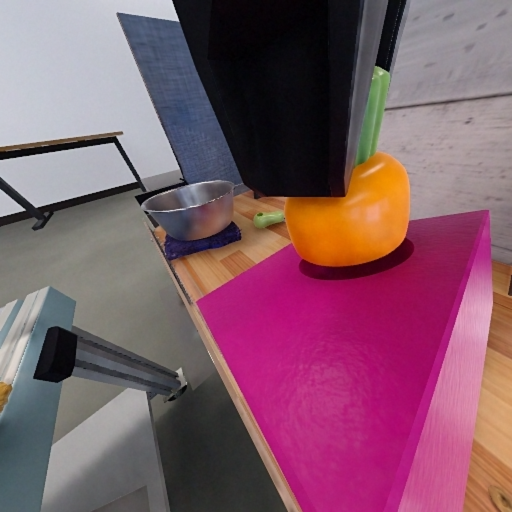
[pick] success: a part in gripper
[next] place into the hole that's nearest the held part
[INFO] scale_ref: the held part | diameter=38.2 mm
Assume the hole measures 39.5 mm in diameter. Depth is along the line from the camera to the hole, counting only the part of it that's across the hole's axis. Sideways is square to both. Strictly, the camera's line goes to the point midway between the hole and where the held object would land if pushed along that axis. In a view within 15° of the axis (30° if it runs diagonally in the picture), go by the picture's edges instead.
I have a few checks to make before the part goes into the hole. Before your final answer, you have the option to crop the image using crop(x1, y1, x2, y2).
crop(240, 140, 440, 340)
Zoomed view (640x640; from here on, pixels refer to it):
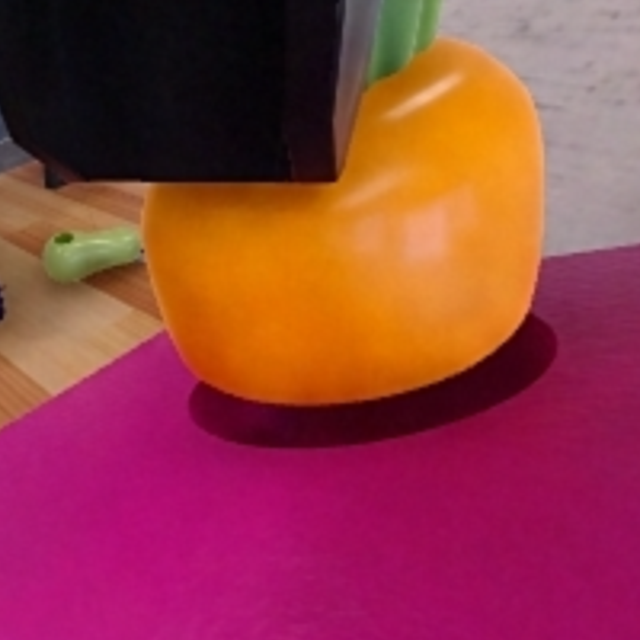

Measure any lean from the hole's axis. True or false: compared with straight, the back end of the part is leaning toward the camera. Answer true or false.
true

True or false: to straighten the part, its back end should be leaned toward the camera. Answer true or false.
false

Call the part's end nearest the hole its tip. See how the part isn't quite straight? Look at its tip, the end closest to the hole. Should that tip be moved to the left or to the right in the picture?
Right

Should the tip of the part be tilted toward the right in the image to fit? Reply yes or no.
yes

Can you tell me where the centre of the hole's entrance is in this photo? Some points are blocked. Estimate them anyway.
[340, 365]

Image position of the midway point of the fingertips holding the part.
[261, 113]

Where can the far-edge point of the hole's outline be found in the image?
[327, 319]

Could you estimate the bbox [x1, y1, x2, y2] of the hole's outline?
[188, 302, 557, 448]

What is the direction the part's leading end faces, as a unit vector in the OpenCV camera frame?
[0.42, 0.78, 0.46]

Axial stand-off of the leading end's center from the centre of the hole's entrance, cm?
0.73 cm

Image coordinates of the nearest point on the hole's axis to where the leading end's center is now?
[325, 312]

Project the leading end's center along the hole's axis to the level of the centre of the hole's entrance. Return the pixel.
[341, 362]
